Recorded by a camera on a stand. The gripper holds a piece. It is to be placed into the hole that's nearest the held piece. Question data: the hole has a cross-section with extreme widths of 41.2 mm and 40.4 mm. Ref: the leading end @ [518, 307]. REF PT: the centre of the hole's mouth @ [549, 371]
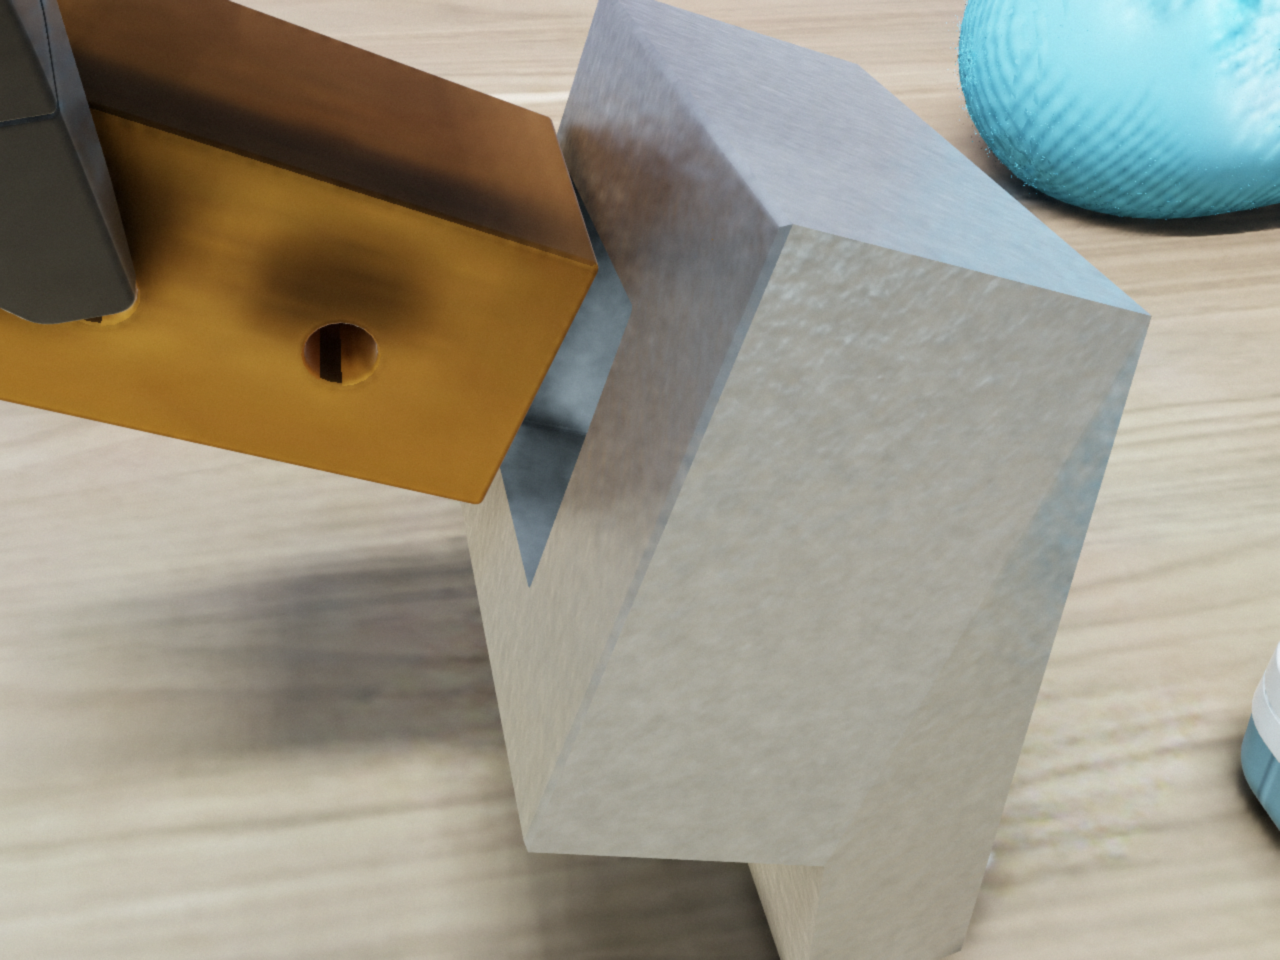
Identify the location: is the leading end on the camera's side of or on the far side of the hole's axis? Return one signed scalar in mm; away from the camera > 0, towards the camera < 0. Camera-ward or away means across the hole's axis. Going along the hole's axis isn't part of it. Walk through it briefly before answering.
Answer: Leading end at [518, 307], hole at [549, 371]
Gap along the axis ≈ 2.9 mm
Pushed straight in, it lands at [538, 311]
Its miss has a component of 21.3 px away from the camera
Scale that way ≈ 2.05 px/mm
Offset = 21.3 / 2.05 = 10.4 mm
Answer: 10.4
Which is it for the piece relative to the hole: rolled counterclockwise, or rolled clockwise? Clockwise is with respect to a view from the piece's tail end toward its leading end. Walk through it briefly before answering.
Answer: Across its leading end, its midline runs from [467, 416] to [576, 185]
Matched to the hole, that would run from [469, 424] to [573, 178]
So it's rolled about 6° clockwise
Answer: clockwise
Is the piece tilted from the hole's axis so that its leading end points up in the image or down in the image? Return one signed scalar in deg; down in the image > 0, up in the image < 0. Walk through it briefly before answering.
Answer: Leading end at [518, 307]
50 mm back along its center line: [135, 195]
If it were straight, that would be at [129, 225]
The difference has a component of 30.3 px up in the image
At about 8.3 px/mm, that's 30.3 / 8.3 = 3.7 mm
Its tail end leans asin(3.7 / 50) = 4° that way, so its leading end points down in the image
Answer: 4
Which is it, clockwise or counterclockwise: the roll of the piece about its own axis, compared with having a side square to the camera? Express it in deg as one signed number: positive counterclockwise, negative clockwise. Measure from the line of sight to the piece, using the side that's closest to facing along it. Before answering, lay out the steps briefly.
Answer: Across its leading end, its midline runs from [467, 416] to [576, 185]
Square to the camera, that would run from [480, 445] to [557, 167]
So it's rolled about 29° clockwise
Answer: -29
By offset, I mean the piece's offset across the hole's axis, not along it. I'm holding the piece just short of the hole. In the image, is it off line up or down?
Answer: up
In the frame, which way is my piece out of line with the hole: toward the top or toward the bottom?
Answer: top
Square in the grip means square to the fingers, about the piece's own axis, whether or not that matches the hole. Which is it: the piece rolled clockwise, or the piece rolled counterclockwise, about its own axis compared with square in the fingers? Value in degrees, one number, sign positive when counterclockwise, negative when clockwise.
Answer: 12
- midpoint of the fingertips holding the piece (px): [94, 135]
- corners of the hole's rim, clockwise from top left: [567, 168], [633, 307], [529, 590], [487, 417]
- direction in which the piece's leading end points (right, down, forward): [0.88, 0.21, 0.42]
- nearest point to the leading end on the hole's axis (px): [527, 367]
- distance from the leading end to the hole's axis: 12.8 mm
